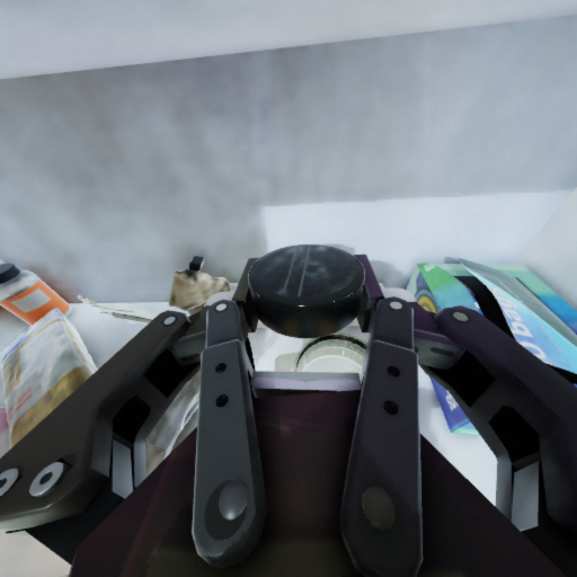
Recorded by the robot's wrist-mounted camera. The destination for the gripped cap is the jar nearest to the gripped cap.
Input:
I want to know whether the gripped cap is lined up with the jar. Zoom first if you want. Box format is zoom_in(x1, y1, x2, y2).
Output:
zoom_in(200, 260, 460, 520)
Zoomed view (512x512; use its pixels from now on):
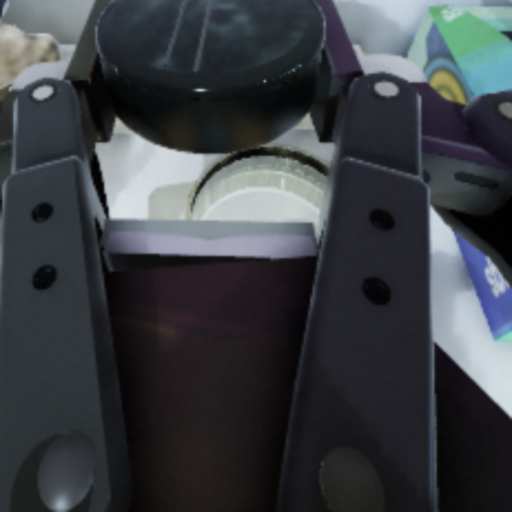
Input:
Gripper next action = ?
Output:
Swing the gripped cap's top 7° to the near side, pivoting on its leading end. Shift the gripped cap 20.3 mm right and 25.8 mm to the near side. Then guide it straight on.
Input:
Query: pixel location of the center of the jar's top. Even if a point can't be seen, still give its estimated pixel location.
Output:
[278, 222]
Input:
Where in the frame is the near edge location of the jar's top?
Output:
[278, 332]
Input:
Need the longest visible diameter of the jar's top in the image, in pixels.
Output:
206
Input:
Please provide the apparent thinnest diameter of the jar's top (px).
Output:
177
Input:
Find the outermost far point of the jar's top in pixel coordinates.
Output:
[278, 142]
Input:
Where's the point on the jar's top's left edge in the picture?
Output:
[184, 209]
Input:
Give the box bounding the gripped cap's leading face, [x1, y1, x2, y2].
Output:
[108, 22, 316, 155]
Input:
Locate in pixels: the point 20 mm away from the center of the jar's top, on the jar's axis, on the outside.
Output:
[286, 181]
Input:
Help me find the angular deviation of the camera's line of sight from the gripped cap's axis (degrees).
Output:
51
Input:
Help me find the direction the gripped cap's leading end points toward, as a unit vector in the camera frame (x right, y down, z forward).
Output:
[0.08, 0.81, 0.59]
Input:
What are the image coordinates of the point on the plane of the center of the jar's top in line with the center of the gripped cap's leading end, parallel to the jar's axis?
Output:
[210, 132]
